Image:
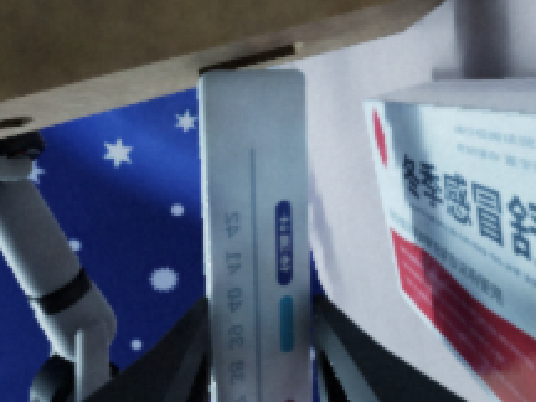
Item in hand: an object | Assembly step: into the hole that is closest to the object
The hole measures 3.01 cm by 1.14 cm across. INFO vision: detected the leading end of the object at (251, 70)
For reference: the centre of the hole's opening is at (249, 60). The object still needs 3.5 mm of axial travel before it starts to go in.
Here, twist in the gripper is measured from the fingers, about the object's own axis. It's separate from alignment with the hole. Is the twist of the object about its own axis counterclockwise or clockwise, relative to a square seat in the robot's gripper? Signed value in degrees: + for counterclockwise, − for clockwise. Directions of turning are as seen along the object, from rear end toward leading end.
-19
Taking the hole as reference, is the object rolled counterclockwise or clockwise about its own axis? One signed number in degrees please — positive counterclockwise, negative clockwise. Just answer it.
-11
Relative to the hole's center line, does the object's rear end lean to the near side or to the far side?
far side
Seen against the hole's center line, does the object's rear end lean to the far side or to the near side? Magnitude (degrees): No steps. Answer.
2 degrees to the far side
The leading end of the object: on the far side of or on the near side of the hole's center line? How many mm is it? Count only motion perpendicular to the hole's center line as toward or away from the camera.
Hard to tell from this view: somewhere between 5 mm to the near side and 7 mm to the far side. A closer look or another angle would help.
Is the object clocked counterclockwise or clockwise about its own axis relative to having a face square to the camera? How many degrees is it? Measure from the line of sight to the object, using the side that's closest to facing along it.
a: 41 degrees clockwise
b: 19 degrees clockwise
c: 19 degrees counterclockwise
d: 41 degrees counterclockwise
b
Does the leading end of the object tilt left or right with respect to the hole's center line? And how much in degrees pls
14 degrees right
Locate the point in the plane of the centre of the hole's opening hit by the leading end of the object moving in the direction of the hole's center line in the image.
(248, 58)
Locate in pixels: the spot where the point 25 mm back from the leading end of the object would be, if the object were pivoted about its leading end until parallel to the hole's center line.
(276, 159)
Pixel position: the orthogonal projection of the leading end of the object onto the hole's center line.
(253, 72)
